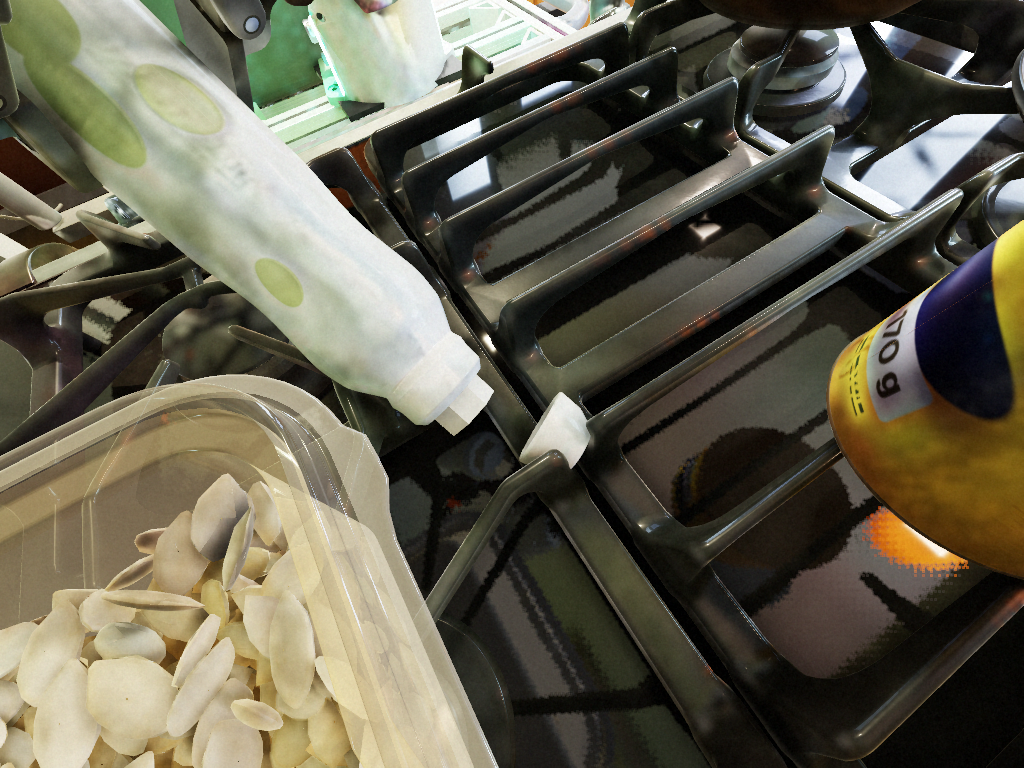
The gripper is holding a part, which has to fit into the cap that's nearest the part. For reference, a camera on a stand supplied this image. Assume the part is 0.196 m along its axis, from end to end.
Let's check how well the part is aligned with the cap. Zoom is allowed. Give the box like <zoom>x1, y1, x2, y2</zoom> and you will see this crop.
<zoom>300, 190, 640, 530</zoom>
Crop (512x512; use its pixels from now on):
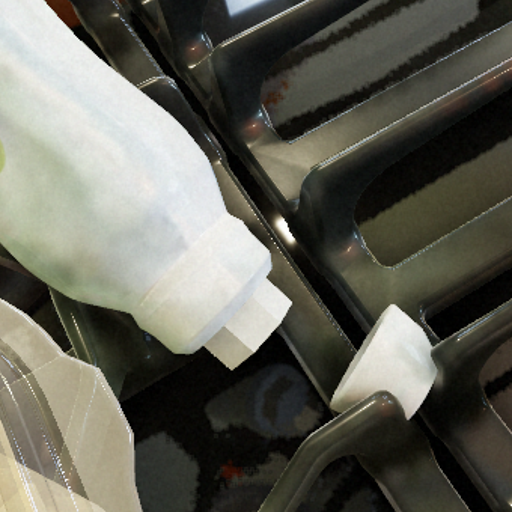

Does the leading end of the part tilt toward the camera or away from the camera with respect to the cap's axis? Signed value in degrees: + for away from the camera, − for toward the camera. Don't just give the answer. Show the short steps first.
If it were straight, the part would be seen about 97° from end-on
It's seen about 81° from end-on
Its rear end leans 97 - 81 = 16° toward the camera, so its leading end points away from the camera
=> 16

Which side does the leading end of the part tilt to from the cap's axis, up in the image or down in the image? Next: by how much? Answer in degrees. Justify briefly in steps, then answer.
Leading end at (259, 334)
50 mm back along its center line: (119, 207)
If it were straight, that would be at (110, 243)
The difference has a component of 34.5 px up in the image
At about 3.69 px/mm, that's 34.5 / 3.69 = 9.3 mm
Its rear end leans asin(9.3 / 50) = 11° that way, so its leading end points down in the image
=> Down, 11 deg
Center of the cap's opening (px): (359, 354)
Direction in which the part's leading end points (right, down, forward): [0.71, 0.68, 0.19]
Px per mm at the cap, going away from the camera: 0.3
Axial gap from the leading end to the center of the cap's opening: 26.2 mm
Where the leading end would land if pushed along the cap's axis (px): (339, 384)
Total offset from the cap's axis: 12.0 mm
